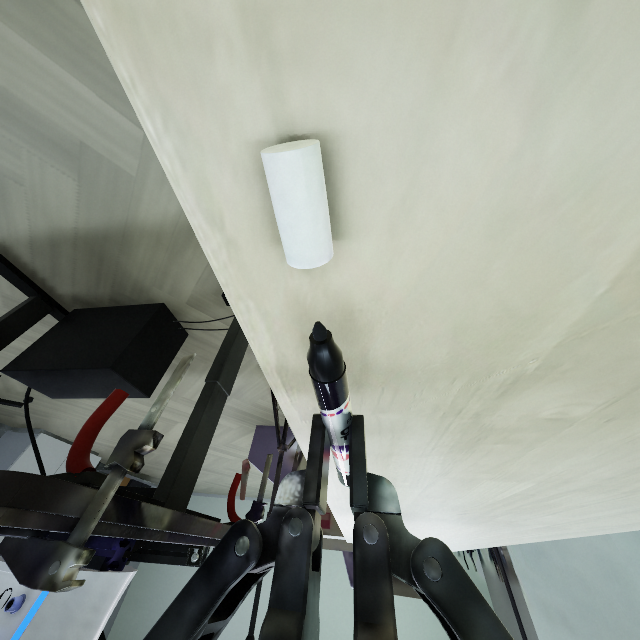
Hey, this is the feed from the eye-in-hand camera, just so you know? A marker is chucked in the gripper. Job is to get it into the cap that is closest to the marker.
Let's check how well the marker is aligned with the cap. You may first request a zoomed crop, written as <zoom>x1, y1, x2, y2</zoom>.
<zoom>180, 180, 400, 400</zoom>
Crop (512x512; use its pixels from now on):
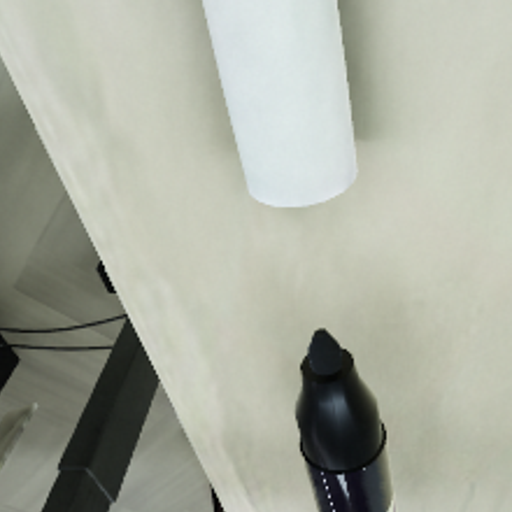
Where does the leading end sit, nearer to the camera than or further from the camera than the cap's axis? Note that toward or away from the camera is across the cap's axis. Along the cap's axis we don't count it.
nearer
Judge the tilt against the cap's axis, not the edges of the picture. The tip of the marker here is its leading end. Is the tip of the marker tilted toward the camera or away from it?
away
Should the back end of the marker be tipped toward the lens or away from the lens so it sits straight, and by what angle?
Away from the lens, 5°
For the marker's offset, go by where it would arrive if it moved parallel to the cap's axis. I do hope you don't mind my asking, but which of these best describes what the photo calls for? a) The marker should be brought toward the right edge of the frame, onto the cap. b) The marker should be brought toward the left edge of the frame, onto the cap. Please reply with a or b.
a
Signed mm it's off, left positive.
1.6 mm
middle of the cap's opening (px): (302, 176)
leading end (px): (320, 330)
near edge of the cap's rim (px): (308, 204)
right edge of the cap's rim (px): (355, 166)
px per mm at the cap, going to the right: 7.7
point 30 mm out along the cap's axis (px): (331, 337)
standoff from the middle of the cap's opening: 18.4 mm
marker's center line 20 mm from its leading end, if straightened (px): (337, 416)
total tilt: 5 deg
